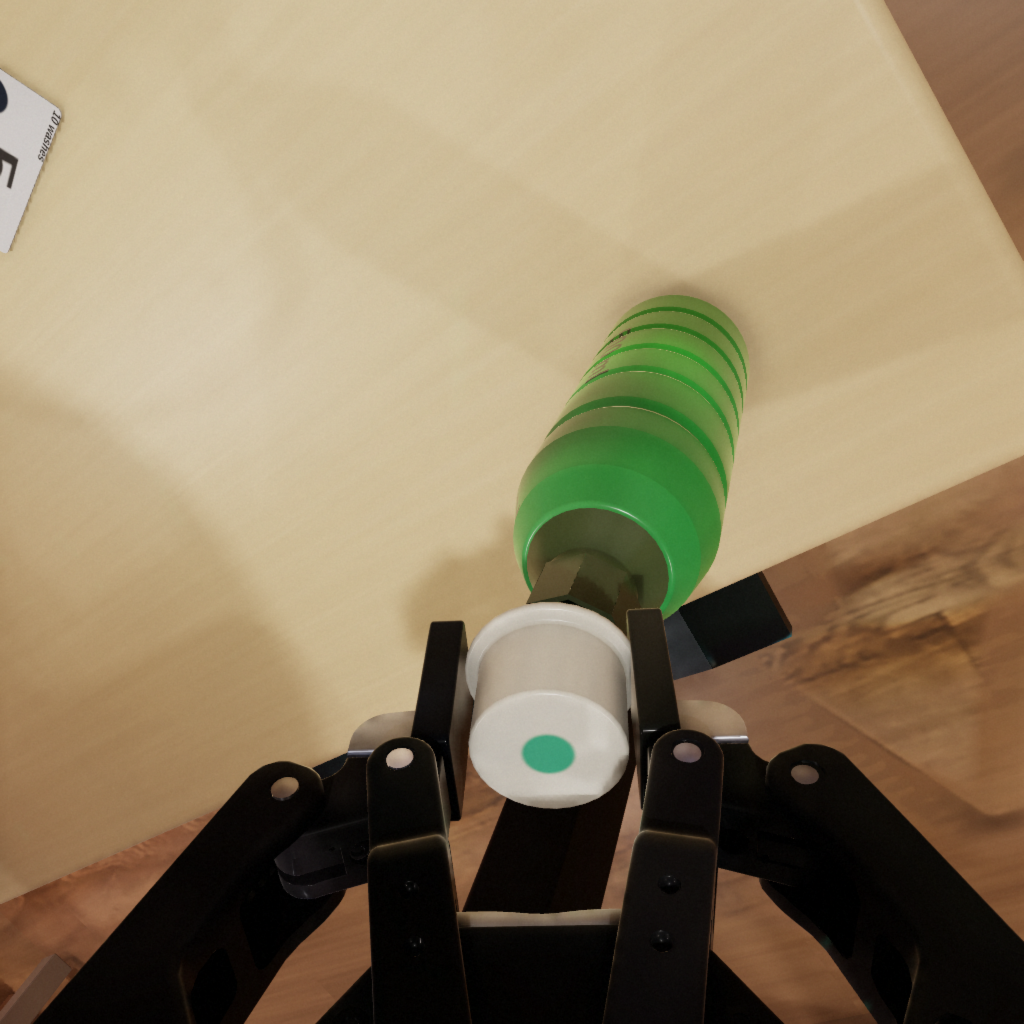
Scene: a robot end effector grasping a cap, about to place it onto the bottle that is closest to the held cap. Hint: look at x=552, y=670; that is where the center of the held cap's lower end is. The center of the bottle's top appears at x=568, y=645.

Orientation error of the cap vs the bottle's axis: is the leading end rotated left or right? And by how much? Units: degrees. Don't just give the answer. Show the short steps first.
Leading end at x=552, y=670
20 mm back along its center line: x=548, y=741
If it were straight, that would be at x=526, y=734
The difference has a component of 22.4 px right
At about 5.34 px/mm, that's 22.4 / 5.34 = 4.2 mm
Its back end leans asin(4.2 / 20) = 12° that way, so its leading end points left
Answer: 12° left
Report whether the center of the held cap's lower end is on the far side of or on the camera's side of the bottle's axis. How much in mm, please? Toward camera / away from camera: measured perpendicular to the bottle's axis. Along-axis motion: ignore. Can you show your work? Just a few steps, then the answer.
Leading end at x=552, y=670, bottle at x=568, y=645
Gap along the axis ≈ 31.0 mm
Pushed straight on, it lands at x=584, y=591
Its miss has a component of 56.2 px towards the camera
Scale that way ≈ 3.38 px/mm
Offset = 56.2 / 3.38 = 16.6 mm
Answer: 16.6 mm to the camera's side
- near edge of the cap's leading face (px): x=578, y=603
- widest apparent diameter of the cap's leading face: 174 px
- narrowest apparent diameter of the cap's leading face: 134 px
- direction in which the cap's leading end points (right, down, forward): [0.07, -0.52, 0.85]
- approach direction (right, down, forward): [0.28, -0.46, 0.84]
